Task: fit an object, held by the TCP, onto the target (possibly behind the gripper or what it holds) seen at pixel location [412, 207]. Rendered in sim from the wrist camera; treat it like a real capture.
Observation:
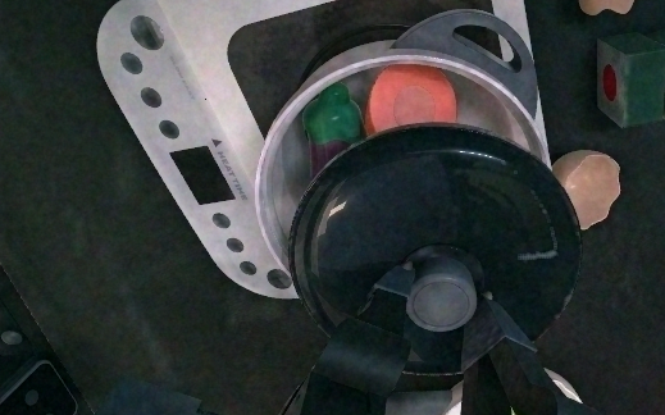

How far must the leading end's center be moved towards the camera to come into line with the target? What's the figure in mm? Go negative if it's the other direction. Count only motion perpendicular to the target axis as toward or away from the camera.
20.7
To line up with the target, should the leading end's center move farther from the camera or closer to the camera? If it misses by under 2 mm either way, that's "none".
Closer
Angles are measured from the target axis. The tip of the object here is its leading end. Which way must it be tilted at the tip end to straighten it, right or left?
left
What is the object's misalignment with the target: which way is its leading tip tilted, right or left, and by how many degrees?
Right, 7 degrees
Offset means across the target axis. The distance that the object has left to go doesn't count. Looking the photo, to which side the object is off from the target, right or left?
Right
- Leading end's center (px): (439, 259)
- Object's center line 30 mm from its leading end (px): (440, 304)
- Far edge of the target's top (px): (440, 319)
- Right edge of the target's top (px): (553, 175)
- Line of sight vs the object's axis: 32 degrees
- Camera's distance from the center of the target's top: 23.1 cm
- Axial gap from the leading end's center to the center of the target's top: 9.6 mm
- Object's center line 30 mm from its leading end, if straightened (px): (450, 303)
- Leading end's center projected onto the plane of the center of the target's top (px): (436, 247)
